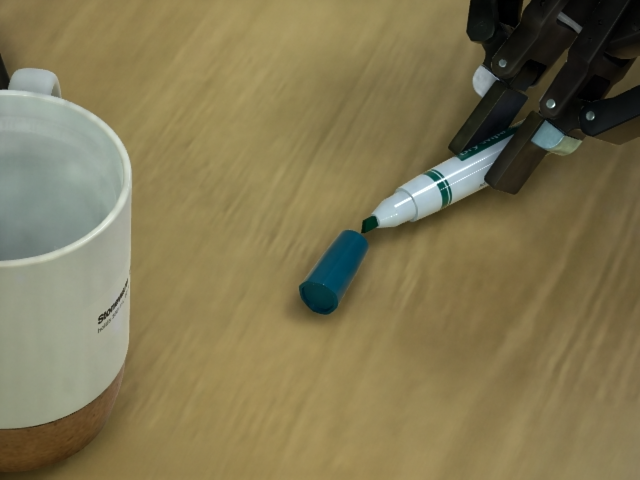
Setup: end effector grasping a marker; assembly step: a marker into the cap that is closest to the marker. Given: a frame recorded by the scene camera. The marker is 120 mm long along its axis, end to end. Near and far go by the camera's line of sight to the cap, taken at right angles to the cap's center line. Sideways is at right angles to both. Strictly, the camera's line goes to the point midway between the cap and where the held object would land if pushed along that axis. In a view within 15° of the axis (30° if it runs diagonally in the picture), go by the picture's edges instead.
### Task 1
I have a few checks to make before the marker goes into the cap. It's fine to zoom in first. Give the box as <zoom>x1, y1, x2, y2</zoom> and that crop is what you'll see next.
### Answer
<zoom>320, 180, 420, 280</zoom>
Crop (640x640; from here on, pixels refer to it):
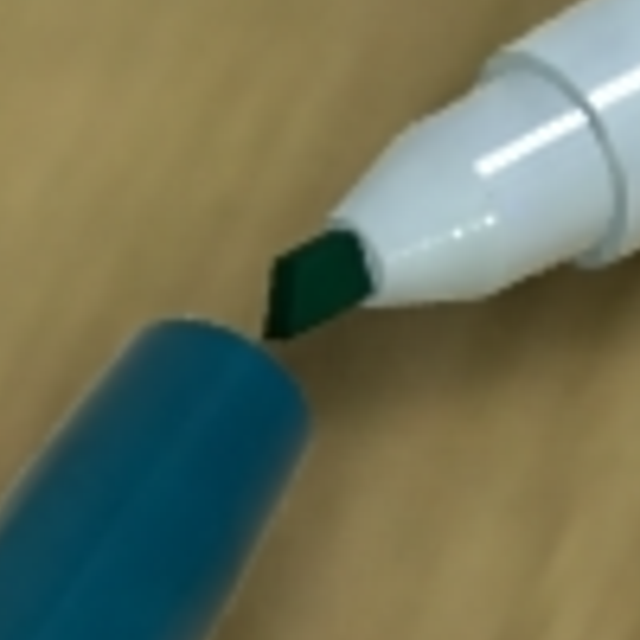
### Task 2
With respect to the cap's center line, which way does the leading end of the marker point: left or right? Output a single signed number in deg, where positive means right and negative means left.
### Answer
-24.7
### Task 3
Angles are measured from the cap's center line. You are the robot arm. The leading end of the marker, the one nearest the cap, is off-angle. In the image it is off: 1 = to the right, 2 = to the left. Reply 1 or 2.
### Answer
2
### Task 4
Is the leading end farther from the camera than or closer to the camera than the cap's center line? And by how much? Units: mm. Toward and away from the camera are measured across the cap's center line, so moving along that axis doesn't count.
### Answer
1 mm closer
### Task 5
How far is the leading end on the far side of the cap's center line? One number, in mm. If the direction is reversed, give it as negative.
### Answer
-1
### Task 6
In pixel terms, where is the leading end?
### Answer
[268, 321]
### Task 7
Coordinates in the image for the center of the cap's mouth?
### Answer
[214, 402]
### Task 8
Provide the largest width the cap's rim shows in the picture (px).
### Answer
202
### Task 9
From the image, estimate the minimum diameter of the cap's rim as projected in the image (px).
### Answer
135
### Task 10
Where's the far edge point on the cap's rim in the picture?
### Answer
[177, 458]
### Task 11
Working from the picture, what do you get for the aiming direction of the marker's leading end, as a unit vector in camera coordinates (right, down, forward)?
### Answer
[-0.77, 0.40, -0.49]
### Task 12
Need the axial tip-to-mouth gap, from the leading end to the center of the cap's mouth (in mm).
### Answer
8
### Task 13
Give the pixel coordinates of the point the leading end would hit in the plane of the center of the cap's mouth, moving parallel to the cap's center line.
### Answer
[218, 396]
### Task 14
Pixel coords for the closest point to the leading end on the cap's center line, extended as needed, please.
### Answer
[264, 326]
